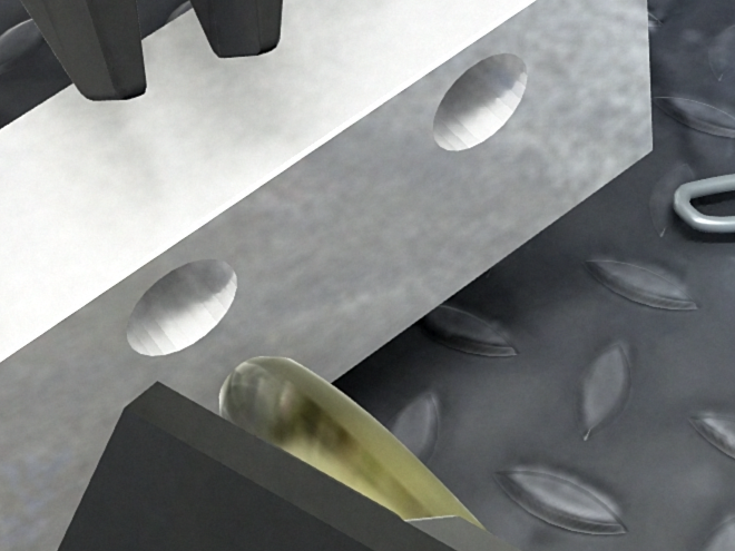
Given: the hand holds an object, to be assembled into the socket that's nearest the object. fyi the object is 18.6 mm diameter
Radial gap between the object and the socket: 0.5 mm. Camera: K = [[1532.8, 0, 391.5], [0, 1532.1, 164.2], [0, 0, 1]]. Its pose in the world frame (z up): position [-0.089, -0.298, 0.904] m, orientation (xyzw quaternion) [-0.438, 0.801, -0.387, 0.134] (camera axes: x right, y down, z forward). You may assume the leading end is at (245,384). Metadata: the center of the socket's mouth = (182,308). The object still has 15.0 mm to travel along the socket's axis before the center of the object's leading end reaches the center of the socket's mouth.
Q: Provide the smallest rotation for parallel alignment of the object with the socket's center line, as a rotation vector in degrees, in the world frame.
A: [0, -6, -4]

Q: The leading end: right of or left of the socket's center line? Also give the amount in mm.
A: 0.4 mm right

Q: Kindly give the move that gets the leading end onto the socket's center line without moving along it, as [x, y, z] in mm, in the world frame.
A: [0.0, 2.4, 4.0]

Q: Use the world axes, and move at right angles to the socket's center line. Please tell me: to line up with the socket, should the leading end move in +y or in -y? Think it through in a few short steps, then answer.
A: Move right ≈ -0.4 mm, along [0.00, -0.90, 0.44]
Move away from the camera ≈ -4.7 mm, along [0.00, -0.44, -0.90]
y: -0.4 × -0.9 + -4.7 × -0.44 = 2.4 mm
So: +y

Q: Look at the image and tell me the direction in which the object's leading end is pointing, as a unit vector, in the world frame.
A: [0.99, 0.08, -0.11]

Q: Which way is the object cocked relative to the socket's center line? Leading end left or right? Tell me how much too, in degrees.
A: 7° left

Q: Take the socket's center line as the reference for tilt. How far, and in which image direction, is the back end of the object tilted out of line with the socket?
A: 7° to the right

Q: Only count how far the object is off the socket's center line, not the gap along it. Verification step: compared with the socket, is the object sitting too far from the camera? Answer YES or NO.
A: YES

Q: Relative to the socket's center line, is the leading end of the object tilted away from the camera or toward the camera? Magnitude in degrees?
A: 4° away

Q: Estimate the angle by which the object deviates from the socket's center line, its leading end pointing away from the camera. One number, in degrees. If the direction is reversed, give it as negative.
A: 4

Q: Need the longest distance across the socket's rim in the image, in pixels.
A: 129

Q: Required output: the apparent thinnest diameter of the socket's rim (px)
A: 72

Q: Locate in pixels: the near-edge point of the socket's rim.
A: (159,278)

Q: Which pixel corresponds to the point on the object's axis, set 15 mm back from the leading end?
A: (306,442)

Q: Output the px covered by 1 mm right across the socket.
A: 6.5

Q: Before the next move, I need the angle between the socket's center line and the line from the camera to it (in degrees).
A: 55

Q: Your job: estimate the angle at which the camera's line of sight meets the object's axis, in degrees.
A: 56

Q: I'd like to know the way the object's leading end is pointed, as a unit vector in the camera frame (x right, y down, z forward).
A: [-0.65, -0.49, 0.58]

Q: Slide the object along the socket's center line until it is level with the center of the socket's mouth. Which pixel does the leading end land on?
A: (195,319)
